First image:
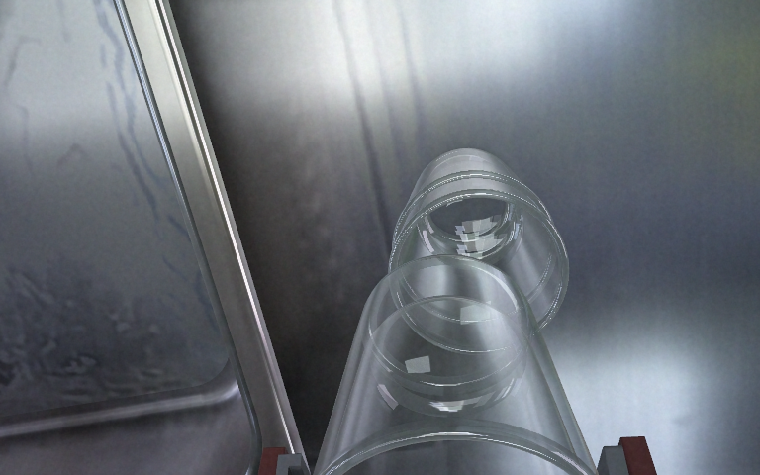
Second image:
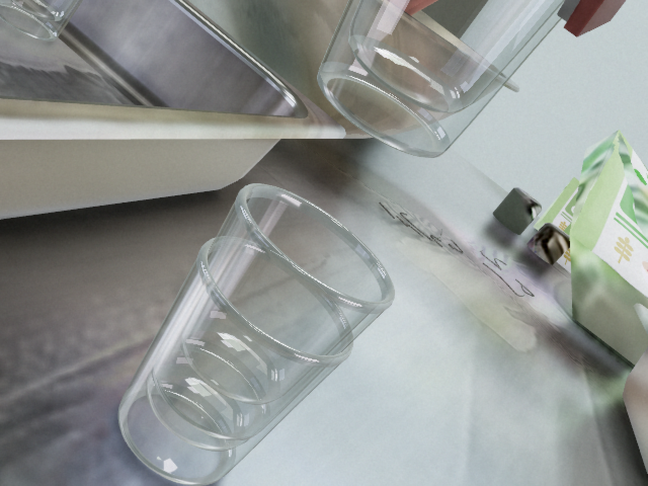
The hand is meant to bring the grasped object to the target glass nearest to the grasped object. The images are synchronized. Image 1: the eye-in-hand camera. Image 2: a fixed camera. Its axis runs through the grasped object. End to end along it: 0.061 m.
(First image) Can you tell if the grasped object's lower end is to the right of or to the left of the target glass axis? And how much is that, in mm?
9.4 mm left
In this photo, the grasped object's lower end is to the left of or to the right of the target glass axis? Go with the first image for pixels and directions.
Left
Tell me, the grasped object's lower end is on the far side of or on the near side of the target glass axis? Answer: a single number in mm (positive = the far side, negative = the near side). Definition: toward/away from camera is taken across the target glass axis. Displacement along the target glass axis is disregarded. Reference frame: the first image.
-4.9
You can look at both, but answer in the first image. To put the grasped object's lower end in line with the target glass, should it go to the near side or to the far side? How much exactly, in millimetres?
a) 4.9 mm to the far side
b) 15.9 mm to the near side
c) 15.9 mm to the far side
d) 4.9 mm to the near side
a
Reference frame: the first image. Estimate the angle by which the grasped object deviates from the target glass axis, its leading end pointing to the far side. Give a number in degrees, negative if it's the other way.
-10.4
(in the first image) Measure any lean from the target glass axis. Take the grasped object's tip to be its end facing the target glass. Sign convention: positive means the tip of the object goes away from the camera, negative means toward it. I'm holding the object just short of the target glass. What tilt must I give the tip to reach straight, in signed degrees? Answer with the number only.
10.4
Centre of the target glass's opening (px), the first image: [478, 277]
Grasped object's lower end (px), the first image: [446, 322]
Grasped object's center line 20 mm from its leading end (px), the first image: [448, 380]
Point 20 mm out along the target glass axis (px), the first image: [482, 307]
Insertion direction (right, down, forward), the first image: [0.07, -0.34, 0.94]
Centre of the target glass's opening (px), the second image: [320, 241]
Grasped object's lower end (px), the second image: [380, 114]
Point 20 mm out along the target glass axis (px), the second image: [363, 184]
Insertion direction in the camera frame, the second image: [-0.57, 0.75, 0.33]
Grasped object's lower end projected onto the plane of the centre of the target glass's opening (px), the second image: [304, 218]
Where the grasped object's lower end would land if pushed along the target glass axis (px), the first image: [443, 264]
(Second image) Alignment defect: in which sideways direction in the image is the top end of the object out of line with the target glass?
Left
